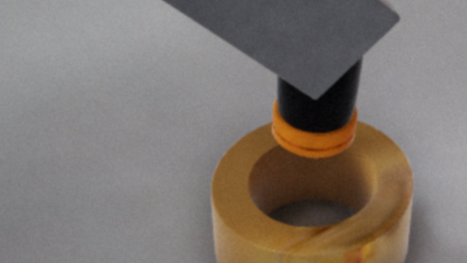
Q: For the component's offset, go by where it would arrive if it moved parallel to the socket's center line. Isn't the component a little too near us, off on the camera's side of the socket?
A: No
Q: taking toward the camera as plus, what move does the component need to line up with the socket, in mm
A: +0.8 mm
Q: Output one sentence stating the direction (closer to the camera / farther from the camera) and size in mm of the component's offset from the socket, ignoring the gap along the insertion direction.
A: The component is 0.8 mm farther from the camera.
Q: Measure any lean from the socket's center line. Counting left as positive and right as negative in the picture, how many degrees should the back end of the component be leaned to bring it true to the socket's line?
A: 4°
